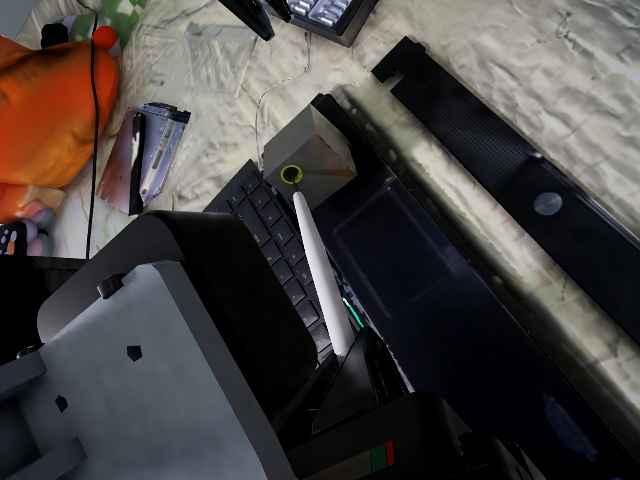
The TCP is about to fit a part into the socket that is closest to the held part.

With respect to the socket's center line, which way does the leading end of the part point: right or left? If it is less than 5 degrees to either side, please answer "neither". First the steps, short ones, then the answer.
Leading end at (291, 173)
50 mm back along its center line: (309, 233)
If it were straight, that would be at (295, 226)
The difference has a component of 13.5 px right
At about 1.87 px/mm, that's 13.5 / 1.87 = 7.2 mm
Its back end leans asin(7.2 / 50) = 8° that way, so its leading end points left
Answer: left
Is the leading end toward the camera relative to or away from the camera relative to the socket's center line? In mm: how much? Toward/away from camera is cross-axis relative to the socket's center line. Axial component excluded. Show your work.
Leading end at (291, 173), socket at (291, 174)
Gap along the axis ≈ 1.6 mm
Pushed straight in, it lands at (291, 172)
Its miss has a component of 2.3 px toward the camera
Scale that way ≈ 1.35 px/mm
Offset = 2.3 / 1.35 = 1.7 mm
Answer: 1.7 mm toward
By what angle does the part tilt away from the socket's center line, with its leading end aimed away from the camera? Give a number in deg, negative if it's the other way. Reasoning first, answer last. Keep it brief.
If it were straight, the part would be seen about 33° from end-on
It's seen about 42° from end-on
Its back end leans 42 - 33 = 9° away from the camera, so its leading end points toward the camera
Answer: -9
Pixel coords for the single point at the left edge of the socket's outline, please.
(282, 175)
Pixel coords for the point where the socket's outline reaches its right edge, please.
(300, 173)
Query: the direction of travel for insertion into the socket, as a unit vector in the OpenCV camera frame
[-0.11, -0.69, 0.72]
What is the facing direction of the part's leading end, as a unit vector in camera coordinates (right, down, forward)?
[-0.25, -0.76, 0.59]
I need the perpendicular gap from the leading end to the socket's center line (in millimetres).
1.7
